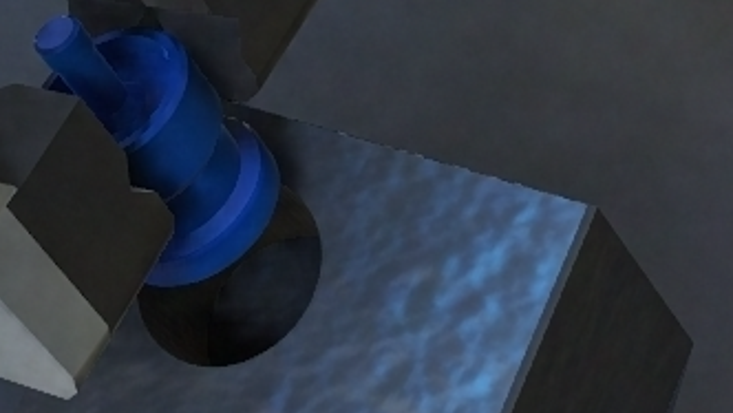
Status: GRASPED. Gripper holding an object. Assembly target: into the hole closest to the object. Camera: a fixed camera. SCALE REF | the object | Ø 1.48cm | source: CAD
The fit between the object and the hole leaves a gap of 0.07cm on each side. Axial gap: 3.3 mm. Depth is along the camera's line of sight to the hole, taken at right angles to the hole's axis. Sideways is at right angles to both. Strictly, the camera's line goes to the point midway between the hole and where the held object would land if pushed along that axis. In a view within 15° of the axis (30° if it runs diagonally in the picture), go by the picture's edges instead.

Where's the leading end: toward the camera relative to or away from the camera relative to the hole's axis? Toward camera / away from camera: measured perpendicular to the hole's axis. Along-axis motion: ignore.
away
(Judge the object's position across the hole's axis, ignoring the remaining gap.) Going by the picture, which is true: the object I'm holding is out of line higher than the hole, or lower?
higher
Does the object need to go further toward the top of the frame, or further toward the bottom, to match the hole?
Further toward the bottom
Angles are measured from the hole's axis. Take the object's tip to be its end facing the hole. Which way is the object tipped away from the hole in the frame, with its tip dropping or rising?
dropping
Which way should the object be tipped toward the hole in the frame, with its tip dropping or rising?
rising
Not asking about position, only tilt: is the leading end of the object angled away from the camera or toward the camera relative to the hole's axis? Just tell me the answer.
toward
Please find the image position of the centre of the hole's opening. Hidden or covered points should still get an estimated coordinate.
(227,269)
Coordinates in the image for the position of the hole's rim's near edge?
(294,328)
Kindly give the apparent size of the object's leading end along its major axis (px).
187
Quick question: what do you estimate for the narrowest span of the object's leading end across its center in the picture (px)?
127
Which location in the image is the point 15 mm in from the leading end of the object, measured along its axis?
(106,95)
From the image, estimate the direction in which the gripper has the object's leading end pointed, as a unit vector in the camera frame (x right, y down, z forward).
[0.47, 0.61, 0.63]
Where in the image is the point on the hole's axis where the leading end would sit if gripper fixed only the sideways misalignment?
(209,254)
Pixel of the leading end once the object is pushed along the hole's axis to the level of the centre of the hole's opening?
(215,227)
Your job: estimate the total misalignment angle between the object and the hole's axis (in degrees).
14.1
